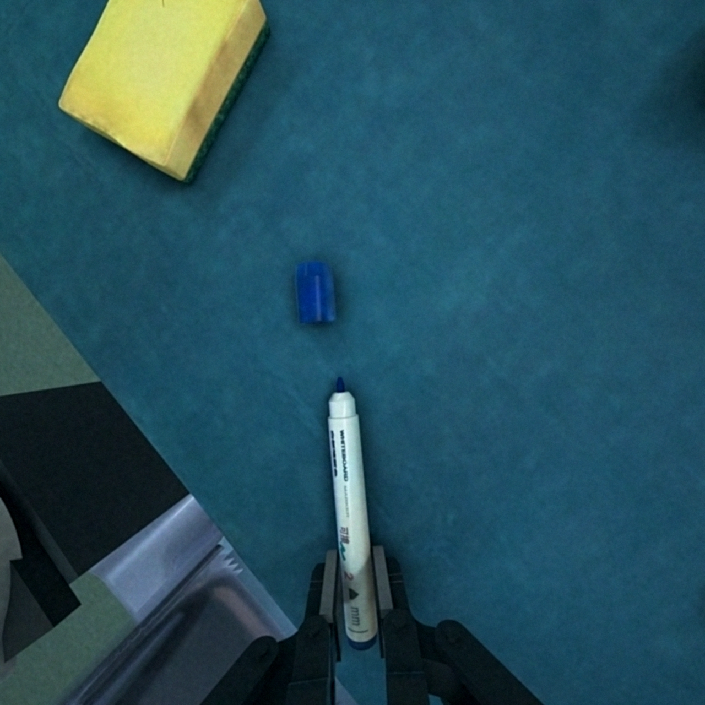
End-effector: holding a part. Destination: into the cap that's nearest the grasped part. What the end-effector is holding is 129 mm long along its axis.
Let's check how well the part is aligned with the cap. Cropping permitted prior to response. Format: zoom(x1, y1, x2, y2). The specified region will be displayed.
zoom(290, 280, 430, 420)
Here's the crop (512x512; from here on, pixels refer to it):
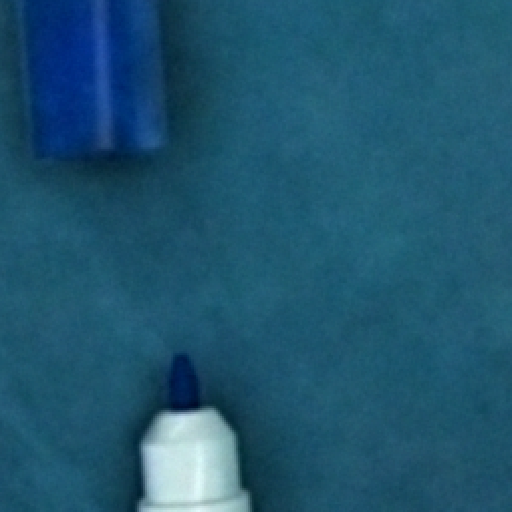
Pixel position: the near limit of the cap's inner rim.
[98, 153]
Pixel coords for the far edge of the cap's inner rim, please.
[101, 158]
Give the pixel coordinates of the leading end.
[180, 354]
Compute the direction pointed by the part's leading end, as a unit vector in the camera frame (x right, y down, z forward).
[-0.09, -0.99, 0.06]
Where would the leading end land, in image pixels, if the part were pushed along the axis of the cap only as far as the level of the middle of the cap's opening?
[164, 151]
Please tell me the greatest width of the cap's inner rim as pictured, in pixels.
99 px
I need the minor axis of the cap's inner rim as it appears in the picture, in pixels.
5 px
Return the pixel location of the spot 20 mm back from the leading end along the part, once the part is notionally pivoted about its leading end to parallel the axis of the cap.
[191, 493]
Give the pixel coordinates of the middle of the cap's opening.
[100, 156]
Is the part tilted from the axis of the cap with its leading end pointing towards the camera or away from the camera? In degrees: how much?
Away, 6°
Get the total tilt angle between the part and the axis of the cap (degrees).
6°
